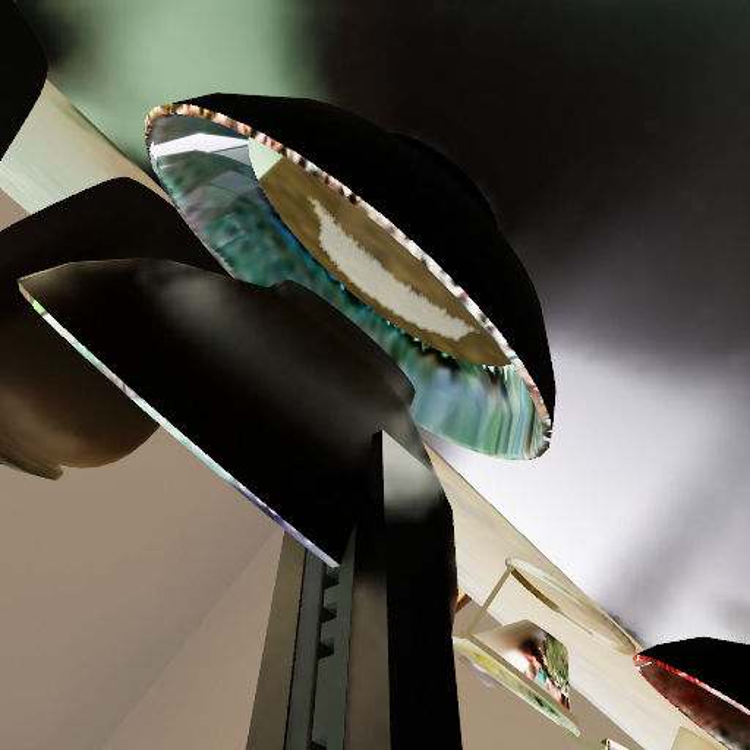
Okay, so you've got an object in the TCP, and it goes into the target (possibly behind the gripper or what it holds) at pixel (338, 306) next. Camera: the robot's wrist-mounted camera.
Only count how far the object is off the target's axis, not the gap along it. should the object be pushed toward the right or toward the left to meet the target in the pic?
toward the left

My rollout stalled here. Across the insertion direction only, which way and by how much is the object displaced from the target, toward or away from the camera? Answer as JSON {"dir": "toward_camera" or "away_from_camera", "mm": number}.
{"dir": "toward_camera", "mm": 4}

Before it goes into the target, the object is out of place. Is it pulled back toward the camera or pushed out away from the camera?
Pulled back

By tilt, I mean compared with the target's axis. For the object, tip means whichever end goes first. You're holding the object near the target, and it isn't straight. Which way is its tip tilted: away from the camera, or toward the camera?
toward

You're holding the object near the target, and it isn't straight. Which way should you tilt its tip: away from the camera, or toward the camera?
away
